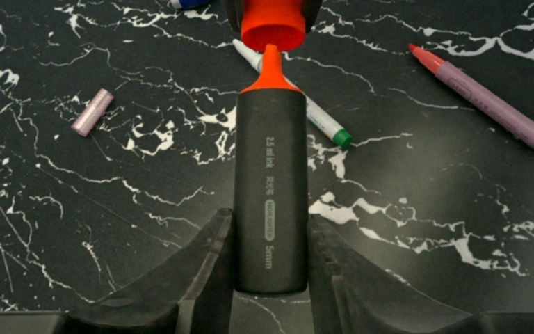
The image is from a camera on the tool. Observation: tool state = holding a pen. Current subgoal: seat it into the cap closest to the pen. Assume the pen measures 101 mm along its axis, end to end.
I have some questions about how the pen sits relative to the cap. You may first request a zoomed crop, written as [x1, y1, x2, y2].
[220, 0, 330, 110]
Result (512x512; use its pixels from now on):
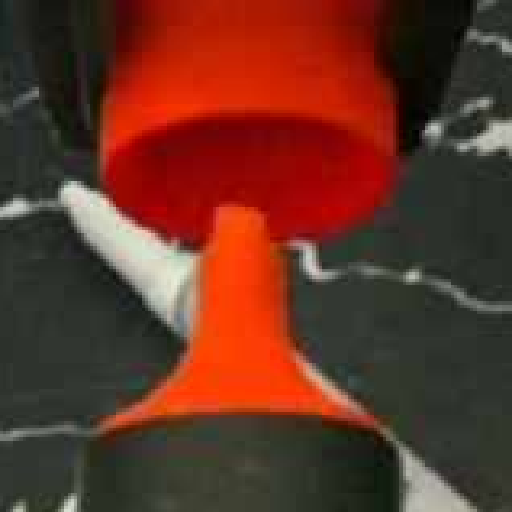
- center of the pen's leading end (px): (239, 205)
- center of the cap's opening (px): (246, 180)
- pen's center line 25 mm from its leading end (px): (238, 442)
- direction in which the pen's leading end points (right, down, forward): [0.01, -0.92, 0.39]
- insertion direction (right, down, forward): [0.03, -0.88, 0.47]
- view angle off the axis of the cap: 45°
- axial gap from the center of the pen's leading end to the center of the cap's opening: 2.8 mm
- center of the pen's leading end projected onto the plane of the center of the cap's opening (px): (240, 181)
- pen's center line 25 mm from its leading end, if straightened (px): (233, 428)

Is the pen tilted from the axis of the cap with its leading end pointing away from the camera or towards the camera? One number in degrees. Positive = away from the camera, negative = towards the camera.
-5

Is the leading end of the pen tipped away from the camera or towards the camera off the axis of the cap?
towards
